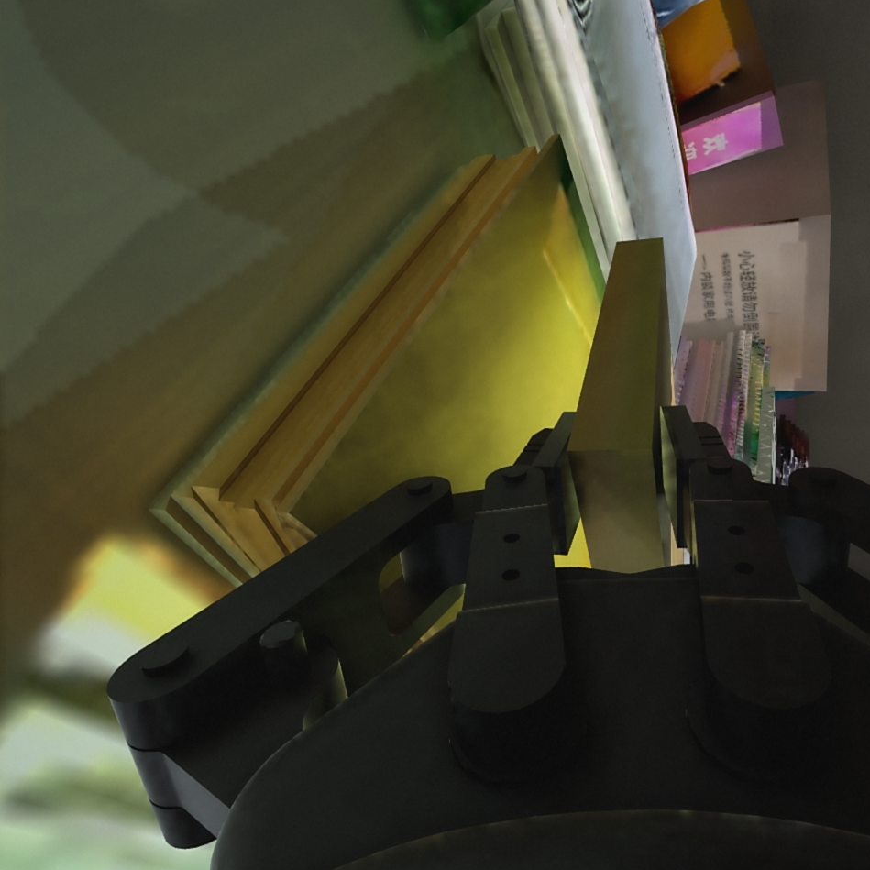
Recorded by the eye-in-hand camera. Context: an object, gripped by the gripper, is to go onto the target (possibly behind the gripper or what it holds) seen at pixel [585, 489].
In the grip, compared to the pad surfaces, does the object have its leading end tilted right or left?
left
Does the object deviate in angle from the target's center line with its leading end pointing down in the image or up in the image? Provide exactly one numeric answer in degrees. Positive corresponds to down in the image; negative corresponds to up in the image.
5
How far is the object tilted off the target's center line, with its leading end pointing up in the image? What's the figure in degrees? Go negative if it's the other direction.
-5
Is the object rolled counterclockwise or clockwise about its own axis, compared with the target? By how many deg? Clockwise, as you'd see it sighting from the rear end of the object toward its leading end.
11 degrees clockwise
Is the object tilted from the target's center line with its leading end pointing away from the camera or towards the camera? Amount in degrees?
9 degrees towards
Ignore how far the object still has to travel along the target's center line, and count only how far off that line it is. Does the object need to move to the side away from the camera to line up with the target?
Yes
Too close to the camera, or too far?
Too close.
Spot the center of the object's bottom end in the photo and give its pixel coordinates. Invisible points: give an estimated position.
(625, 495)
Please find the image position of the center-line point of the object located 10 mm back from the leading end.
(651, 495)
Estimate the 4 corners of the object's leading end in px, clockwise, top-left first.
(616, 238), (649, 510), (635, 777), (565, 456)
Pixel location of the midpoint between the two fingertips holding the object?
(623, 450)
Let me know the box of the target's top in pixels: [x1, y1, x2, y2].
[290, 114, 663, 793]
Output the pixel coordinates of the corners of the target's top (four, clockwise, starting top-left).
(560, 114), (663, 482), (604, 793), (290, 516)
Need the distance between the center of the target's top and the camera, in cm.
24.5 cm
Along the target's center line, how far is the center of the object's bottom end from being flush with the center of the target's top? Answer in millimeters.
21.6 mm
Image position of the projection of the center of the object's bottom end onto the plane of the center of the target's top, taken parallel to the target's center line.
(575, 491)
